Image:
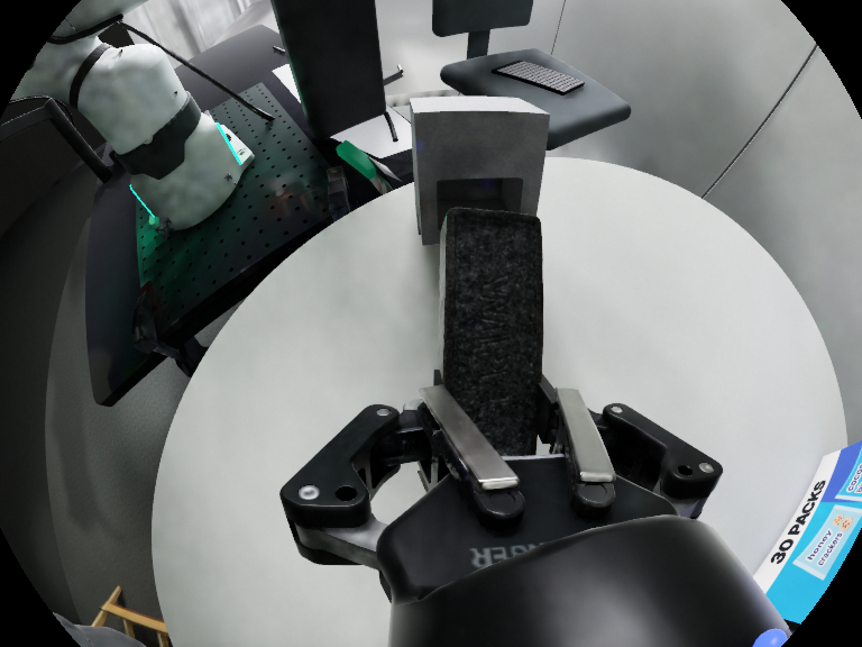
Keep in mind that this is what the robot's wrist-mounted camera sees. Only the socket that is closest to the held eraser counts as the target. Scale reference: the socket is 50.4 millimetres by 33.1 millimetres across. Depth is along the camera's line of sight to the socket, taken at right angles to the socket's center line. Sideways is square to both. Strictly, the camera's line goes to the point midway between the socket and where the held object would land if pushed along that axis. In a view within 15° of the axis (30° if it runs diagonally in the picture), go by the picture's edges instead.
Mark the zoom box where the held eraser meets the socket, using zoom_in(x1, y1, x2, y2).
zoom_in(310, 0, 710, 400)
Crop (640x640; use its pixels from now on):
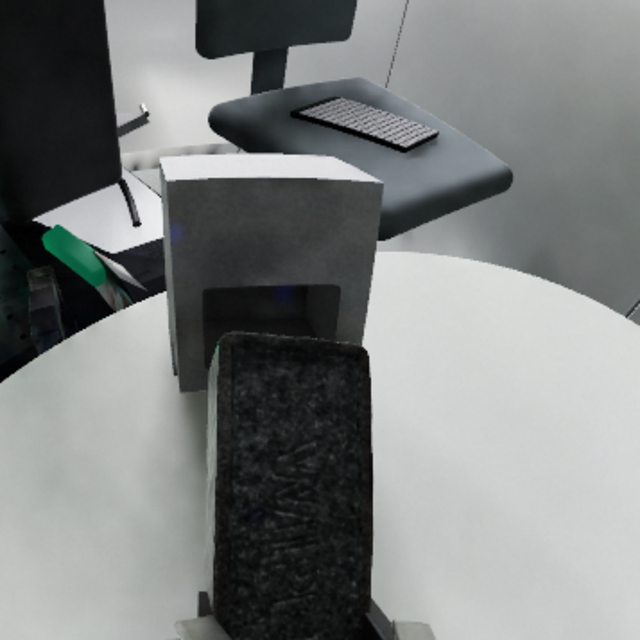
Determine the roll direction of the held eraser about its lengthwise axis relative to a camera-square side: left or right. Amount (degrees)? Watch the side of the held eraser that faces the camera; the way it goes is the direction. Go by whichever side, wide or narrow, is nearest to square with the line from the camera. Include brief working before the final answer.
Across its leading end, its midline runs from (217, 347) to (348, 358)
Square to the camera, that would run from (217, 352) to (352, 352)
So it's rolled about 14° right
Final answer: right, 14 degrees
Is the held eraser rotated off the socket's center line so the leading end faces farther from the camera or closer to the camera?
closer
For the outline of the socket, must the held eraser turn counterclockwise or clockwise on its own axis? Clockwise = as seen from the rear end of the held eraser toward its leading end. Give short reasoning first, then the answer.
Across its leading end, its midline runs from (217, 347) to (348, 358)
Matched to the socket, that would run from (217, 349) to (350, 356)
So it's rolled about 5° clockwise
Final answer: counterclockwise
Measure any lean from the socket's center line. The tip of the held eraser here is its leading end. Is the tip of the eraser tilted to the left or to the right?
The tip is tilted to the right.
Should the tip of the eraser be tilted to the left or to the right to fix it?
The tip should be tilted to the left.
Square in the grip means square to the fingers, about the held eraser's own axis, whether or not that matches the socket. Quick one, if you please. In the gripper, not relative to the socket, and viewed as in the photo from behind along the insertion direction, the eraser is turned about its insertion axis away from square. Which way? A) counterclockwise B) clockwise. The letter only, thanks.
B
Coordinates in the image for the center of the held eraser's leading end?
(285, 351)
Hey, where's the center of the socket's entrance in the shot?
(271, 326)
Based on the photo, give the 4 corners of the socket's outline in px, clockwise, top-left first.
(201, 288), (341, 284), (332, 361), (204, 369)
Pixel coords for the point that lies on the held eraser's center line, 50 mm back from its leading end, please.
(285, 500)
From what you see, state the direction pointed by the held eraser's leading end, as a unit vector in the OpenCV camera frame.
[0.02, -1.00, 0.04]
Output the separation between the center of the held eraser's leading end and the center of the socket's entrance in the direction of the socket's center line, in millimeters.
19.4 mm
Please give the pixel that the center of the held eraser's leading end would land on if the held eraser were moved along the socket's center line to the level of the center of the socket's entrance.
(272, 326)
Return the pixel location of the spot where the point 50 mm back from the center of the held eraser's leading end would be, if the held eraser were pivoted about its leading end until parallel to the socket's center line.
(328, 446)
